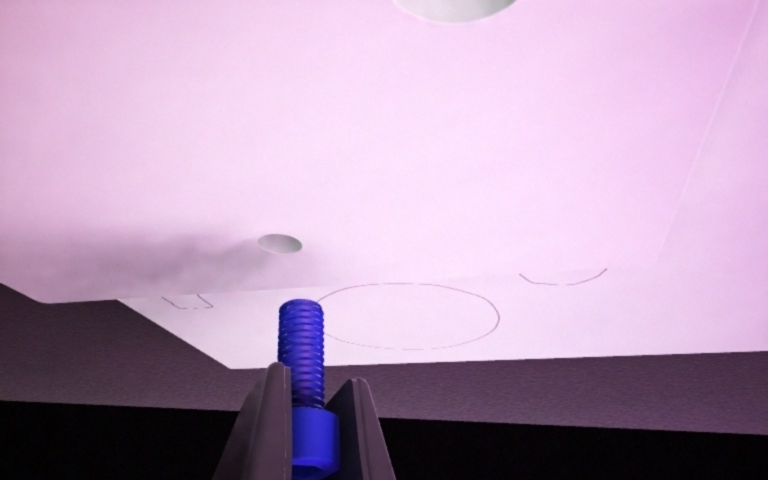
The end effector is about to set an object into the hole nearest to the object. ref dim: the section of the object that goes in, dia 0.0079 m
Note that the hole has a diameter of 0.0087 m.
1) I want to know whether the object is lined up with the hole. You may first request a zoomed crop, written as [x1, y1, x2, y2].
[100, 90, 490, 480]
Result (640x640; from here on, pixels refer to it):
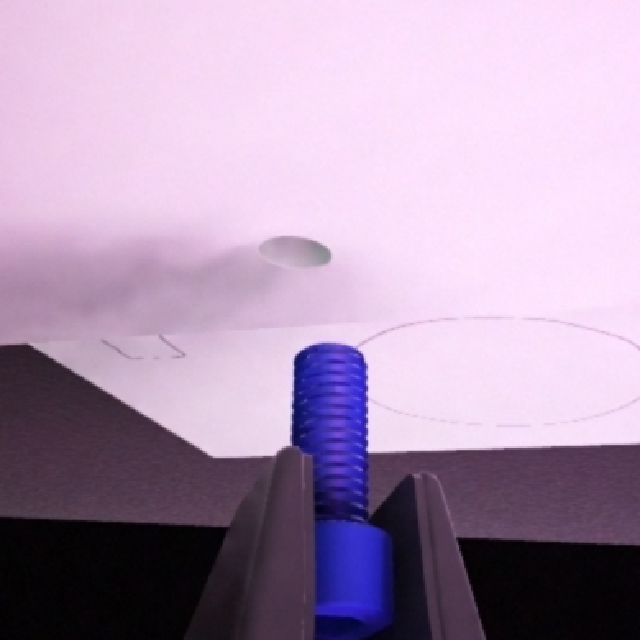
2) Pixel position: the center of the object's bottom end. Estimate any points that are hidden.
[330, 361]
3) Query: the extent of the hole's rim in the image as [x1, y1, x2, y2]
[260, 237, 330, 269]
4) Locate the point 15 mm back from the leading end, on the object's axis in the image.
[328, 493]
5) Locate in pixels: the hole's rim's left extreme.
[259, 250]
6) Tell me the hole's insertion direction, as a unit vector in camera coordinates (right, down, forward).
[0.03, -0.89, 0.46]
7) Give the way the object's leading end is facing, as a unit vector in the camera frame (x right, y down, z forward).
[-0.07, -0.81, 0.59]
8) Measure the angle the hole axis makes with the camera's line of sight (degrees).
64
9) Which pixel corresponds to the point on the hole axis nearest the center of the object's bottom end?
[279, 385]
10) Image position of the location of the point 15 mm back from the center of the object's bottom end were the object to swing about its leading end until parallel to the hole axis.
[317, 500]
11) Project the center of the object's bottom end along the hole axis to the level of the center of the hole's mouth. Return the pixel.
[344, 222]
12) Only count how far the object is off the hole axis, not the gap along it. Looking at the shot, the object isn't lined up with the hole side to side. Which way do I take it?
Left
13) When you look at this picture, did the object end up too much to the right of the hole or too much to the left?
right
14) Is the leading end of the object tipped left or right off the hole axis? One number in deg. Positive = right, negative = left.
-4
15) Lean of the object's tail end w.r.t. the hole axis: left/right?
right
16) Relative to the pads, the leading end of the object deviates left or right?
left
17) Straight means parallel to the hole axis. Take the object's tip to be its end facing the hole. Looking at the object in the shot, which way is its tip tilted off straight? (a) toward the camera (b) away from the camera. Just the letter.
b
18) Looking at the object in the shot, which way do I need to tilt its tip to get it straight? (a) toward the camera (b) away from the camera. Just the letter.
a
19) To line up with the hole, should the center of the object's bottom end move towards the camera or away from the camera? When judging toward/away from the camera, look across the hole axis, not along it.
away
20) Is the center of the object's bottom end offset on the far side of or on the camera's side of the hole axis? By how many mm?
10 mm to the camera's side
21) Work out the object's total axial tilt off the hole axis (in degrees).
10
